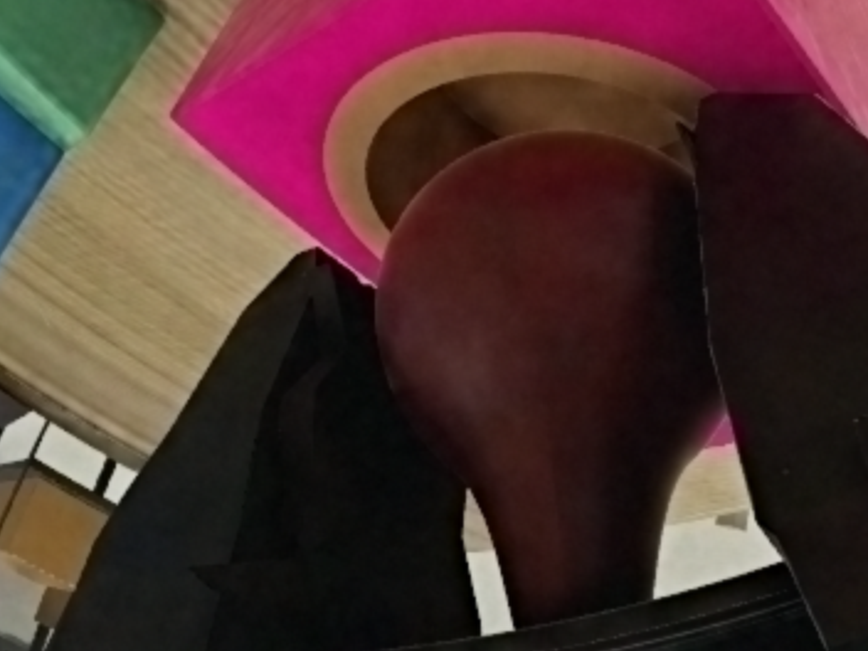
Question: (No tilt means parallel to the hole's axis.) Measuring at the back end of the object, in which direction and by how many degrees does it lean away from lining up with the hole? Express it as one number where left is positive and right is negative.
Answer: -8.0°
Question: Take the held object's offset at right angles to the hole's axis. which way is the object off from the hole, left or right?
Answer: right
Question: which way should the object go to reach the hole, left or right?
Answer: left
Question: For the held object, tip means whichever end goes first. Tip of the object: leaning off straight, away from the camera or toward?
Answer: Away
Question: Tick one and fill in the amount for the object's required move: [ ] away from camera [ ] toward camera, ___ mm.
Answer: Away from camera, 0.7 mm
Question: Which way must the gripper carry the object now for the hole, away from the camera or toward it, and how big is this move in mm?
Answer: Away from the camera, 0.7 mm.
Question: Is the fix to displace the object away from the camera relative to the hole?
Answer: Yes
